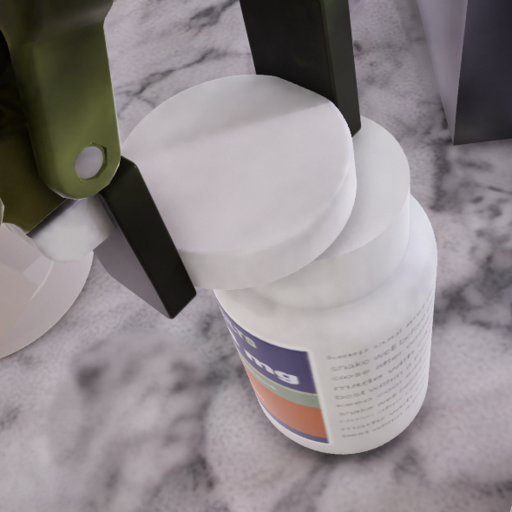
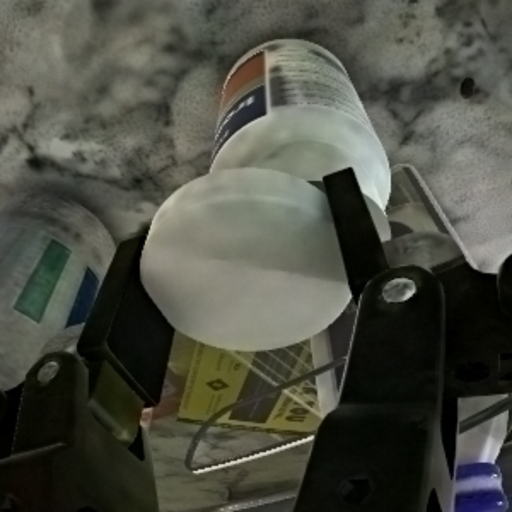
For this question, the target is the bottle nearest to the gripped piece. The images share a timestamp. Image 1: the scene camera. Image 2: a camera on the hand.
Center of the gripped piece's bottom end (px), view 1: (238, 192)
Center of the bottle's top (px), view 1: (306, 178)
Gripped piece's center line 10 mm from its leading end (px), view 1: (228, 158)
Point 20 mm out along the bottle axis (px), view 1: (294, 107)
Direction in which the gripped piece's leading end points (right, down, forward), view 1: [0.24, 0.60, 0.77]
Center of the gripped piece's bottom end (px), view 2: (249, 254)
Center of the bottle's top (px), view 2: (308, 252)
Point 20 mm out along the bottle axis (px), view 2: (315, 314)
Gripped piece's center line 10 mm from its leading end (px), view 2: (248, 283)
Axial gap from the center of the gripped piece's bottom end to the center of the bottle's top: 0.30 cm
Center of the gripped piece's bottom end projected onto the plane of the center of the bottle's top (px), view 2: (249, 245)
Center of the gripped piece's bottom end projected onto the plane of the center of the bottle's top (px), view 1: (240, 201)
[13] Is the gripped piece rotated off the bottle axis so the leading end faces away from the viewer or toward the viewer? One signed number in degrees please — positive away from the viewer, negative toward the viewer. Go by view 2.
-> 0.8
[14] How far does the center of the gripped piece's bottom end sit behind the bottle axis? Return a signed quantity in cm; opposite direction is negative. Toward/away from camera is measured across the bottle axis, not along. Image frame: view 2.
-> -0.33
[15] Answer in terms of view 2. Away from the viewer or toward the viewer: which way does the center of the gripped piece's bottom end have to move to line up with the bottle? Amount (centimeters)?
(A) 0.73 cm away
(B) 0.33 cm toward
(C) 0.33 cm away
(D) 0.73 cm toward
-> C
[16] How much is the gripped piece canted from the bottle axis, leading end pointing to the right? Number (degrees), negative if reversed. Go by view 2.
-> 0.3
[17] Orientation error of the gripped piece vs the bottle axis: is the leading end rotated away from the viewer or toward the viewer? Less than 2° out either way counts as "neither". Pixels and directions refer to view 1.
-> neither
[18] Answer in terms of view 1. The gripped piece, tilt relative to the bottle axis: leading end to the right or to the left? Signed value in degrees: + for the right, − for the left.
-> 0.6
